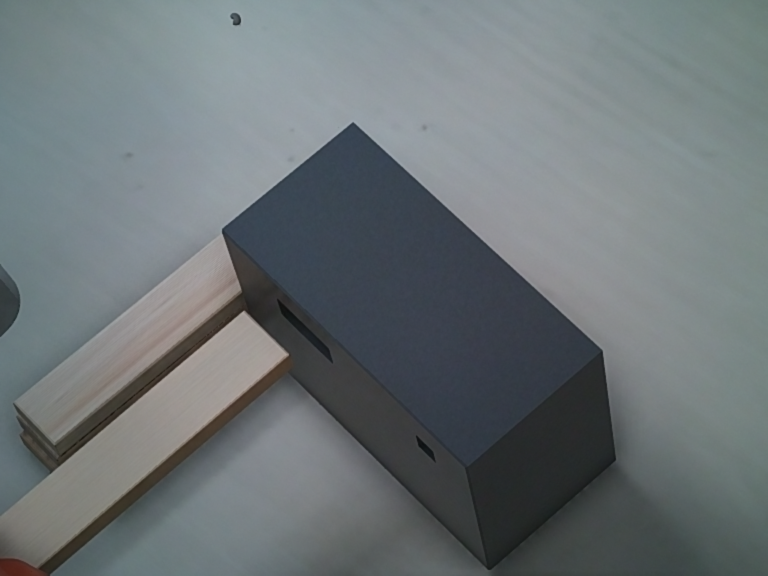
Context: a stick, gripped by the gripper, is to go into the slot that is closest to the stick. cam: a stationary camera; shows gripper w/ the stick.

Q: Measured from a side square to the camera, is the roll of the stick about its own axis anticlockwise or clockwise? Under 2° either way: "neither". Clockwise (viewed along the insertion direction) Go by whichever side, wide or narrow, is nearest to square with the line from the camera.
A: anticlockwise
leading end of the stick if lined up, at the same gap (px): (281,351)
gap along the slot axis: 7.4 mm
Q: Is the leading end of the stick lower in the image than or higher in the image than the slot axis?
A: higher
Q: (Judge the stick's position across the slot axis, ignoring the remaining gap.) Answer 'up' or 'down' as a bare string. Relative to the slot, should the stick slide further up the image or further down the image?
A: down
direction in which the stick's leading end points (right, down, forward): [0.74, -0.63, 0.22]
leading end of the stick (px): (269,337)
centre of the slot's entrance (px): (305,331)
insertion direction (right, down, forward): [0.75, -0.62, 0.24]
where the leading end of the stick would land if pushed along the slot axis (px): (293,318)
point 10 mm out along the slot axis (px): (273,358)
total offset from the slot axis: 4.2 mm
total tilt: 1°
